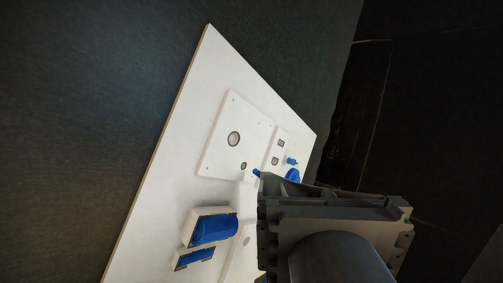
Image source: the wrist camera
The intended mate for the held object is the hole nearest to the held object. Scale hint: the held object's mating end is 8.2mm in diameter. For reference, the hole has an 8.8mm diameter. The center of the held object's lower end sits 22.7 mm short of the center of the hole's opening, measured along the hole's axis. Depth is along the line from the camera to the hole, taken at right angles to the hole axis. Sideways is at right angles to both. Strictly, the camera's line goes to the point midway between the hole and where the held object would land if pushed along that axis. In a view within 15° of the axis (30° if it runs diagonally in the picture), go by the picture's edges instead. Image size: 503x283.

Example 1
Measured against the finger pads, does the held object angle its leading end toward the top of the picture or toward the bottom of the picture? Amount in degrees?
Unclear from this view: probably between 25° up and 8° down. A closer look or another angle would help.
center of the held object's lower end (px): (254, 170)
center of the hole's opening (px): (243, 165)
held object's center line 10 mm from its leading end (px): (259, 173)
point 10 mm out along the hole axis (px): (248, 168)
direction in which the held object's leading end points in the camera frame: [-0.56, -0.27, 0.79]
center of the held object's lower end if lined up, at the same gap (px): (254, 170)
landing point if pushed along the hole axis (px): (243, 165)
